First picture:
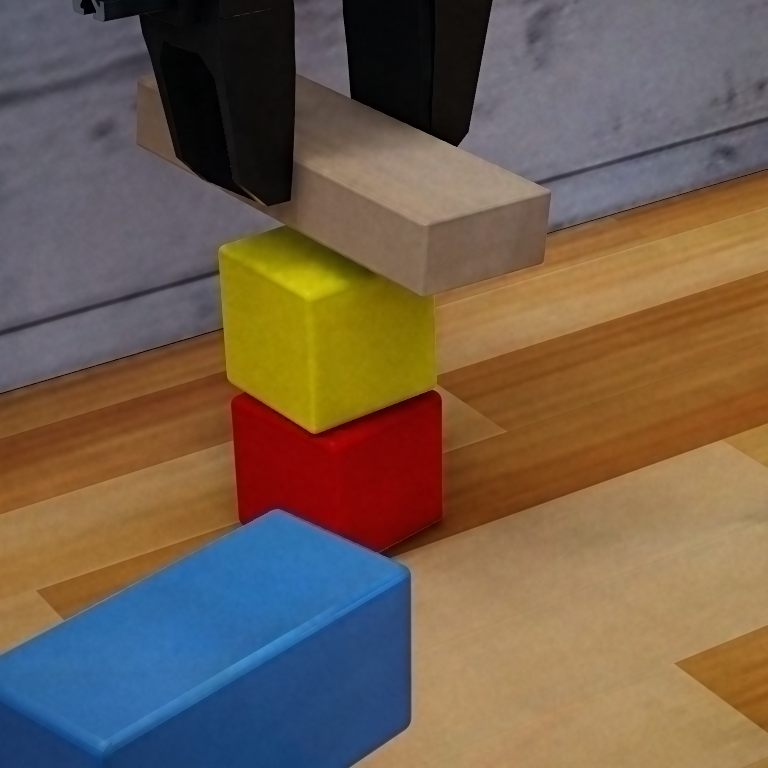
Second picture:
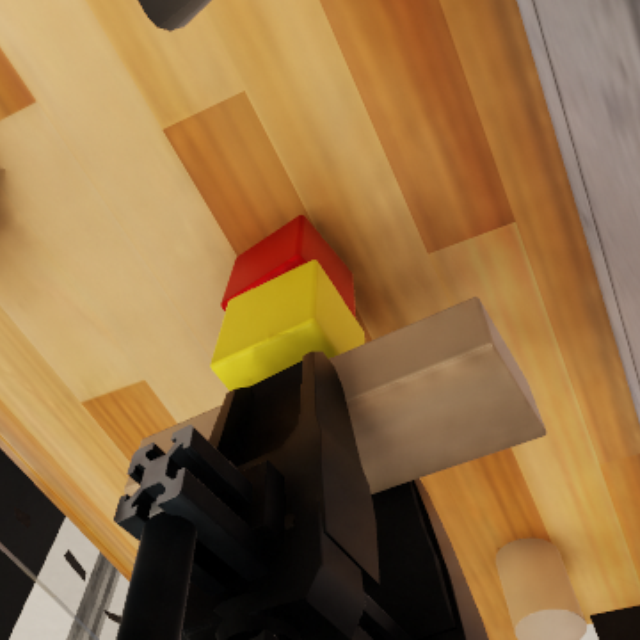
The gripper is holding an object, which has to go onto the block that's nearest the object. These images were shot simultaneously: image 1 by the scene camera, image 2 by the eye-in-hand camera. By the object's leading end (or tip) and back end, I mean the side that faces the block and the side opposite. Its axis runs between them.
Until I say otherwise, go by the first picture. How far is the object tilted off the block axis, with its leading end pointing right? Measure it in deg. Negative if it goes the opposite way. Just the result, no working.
-4
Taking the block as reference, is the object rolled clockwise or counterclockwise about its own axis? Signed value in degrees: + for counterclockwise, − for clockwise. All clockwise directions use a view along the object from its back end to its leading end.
1
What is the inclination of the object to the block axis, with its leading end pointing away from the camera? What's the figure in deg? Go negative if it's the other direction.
-1
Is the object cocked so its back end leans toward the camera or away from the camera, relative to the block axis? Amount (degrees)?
1° away
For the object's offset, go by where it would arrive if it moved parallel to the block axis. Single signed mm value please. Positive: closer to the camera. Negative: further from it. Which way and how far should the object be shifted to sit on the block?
8.6
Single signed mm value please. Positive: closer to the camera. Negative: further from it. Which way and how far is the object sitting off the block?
-8.6
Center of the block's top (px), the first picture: (324, 247)
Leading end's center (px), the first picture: (329, 202)
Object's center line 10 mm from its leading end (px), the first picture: (331, 152)
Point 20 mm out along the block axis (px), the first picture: (319, 147)
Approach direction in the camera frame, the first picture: [0.03, 0.89, 0.46]
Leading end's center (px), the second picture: (324, 411)
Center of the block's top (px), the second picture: (290, 386)
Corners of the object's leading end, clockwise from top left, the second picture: (140, 437), (476, 293), (528, 381), (210, 498)
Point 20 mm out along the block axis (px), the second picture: (284, 453)
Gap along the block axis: 5.6 mm
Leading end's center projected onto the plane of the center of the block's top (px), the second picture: (324, 394)
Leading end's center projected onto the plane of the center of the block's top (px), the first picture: (331, 229)
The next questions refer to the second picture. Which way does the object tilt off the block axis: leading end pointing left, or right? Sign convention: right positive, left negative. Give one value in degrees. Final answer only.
-1
